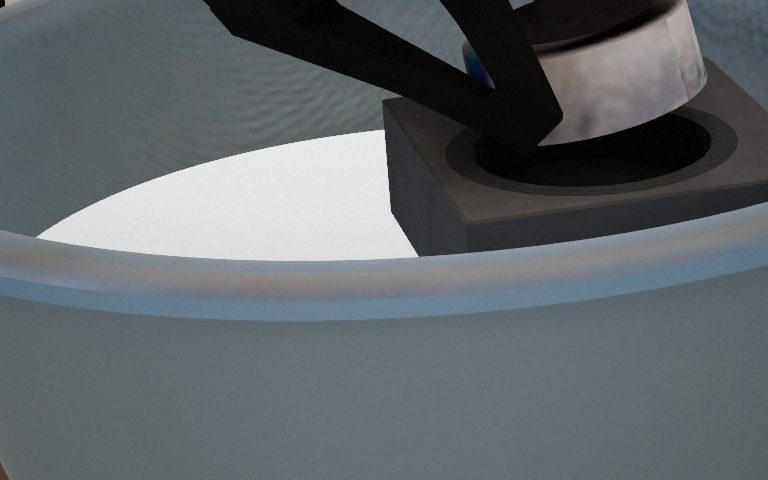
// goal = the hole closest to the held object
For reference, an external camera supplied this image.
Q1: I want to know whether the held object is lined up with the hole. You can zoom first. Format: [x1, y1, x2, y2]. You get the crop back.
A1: [378, 0, 768, 390]
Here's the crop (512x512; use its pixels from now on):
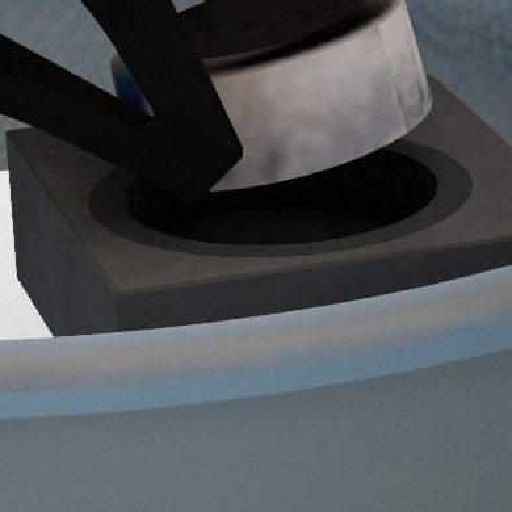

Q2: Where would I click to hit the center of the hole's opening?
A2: (279, 190)

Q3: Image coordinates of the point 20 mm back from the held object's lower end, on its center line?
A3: (255, 28)

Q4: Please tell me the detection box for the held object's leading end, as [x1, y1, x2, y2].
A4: [131, 77, 430, 191]

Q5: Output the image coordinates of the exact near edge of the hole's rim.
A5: (281, 245)

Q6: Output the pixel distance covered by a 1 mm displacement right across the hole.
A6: 5.6

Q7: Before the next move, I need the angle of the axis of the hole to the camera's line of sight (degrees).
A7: 71°

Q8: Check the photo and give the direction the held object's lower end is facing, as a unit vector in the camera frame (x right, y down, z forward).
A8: [0.25, 0.91, 0.32]

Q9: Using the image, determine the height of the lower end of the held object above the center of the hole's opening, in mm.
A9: 8 mm

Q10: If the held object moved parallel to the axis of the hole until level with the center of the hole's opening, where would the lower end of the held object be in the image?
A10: (282, 175)

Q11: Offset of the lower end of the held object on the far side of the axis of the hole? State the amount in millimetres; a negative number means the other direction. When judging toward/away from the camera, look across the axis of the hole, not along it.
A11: 9

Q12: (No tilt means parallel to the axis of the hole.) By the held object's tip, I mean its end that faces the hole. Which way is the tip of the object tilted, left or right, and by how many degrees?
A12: Right, 10 degrees

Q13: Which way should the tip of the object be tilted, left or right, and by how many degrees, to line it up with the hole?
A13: Left, 10 degrees

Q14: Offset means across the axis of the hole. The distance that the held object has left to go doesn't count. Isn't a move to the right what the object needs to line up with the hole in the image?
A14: No

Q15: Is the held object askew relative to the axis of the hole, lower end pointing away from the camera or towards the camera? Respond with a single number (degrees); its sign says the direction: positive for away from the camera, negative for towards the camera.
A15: -1
